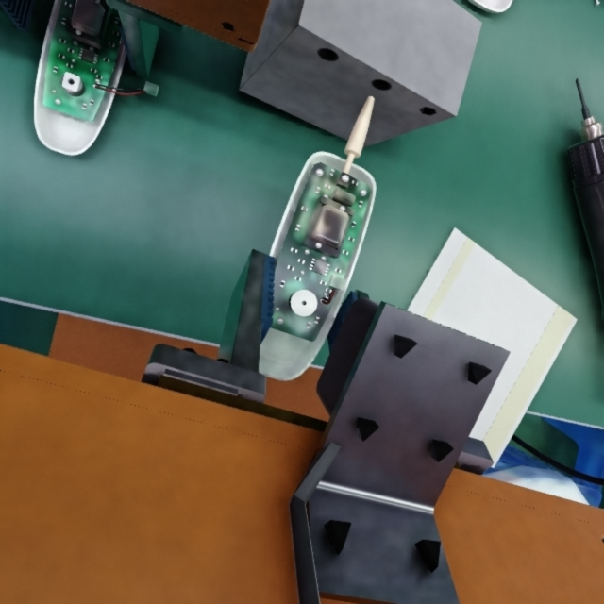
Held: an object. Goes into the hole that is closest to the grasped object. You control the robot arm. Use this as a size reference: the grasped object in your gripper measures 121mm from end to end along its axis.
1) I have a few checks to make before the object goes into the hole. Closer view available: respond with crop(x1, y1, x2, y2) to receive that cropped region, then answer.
crop(300, 20, 450, 170)
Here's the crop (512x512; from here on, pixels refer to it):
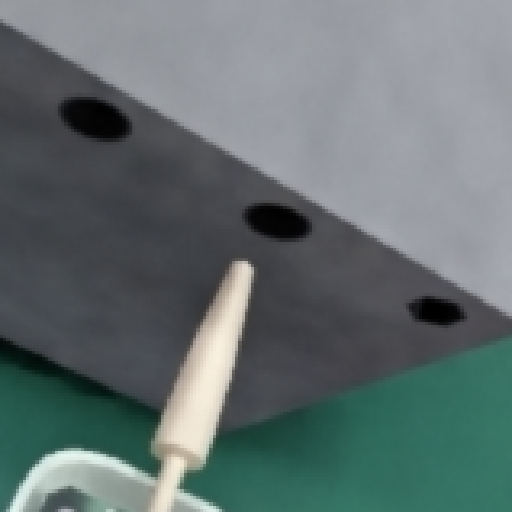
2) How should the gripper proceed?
Tilt the object's tail end 4° right and 5° away from the camera, pivoting on its leading end. Shift the object 2.7 mm right and 5.9 mm away from the camera. Then push it straight in.
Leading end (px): [242, 267]
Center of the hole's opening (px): [277, 222]
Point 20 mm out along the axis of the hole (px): [235, 381]
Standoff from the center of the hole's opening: 9.1 mm
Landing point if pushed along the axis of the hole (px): [262, 192]
